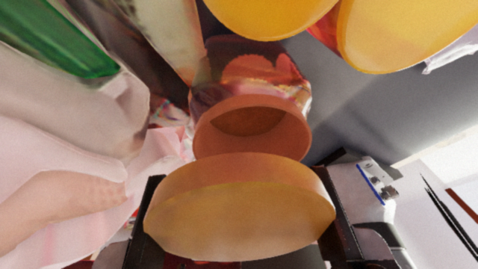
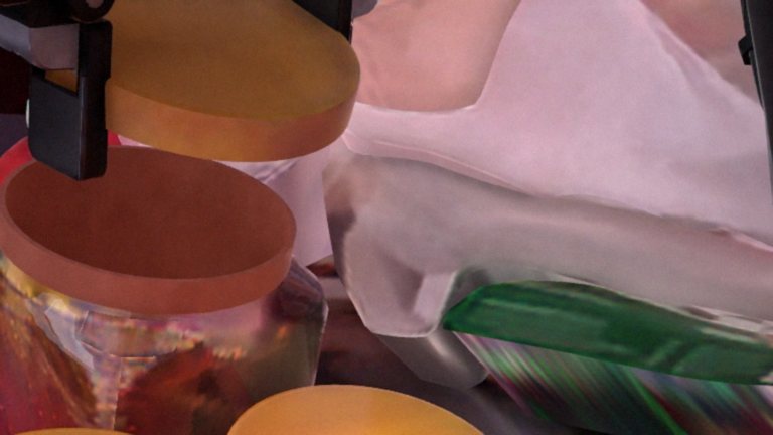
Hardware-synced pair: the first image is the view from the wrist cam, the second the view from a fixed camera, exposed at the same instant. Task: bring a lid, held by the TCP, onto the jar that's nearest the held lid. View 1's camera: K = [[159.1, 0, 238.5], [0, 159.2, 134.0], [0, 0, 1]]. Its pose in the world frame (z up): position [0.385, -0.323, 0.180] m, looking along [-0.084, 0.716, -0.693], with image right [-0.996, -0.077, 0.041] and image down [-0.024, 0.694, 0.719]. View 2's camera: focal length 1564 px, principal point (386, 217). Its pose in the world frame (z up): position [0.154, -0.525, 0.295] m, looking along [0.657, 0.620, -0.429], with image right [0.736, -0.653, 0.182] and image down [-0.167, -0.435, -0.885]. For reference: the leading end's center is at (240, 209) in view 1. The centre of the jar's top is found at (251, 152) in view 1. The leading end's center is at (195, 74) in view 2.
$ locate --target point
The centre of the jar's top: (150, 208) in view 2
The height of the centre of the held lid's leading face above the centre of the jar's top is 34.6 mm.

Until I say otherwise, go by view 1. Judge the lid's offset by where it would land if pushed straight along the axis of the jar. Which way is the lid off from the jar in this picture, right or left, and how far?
Left, 9.1 mm
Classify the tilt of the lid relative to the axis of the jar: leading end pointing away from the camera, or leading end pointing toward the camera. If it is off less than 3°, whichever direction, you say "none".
away
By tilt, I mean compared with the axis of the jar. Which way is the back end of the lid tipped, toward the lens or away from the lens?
Toward the lens
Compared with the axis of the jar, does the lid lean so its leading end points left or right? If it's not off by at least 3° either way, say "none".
none
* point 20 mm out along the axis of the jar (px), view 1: (255, 180)
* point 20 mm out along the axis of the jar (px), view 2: (159, 135)
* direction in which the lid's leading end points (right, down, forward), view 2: [-0.26, 0.82, 0.51]
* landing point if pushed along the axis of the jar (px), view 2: (177, 200)
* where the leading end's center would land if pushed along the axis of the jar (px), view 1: (237, 152)
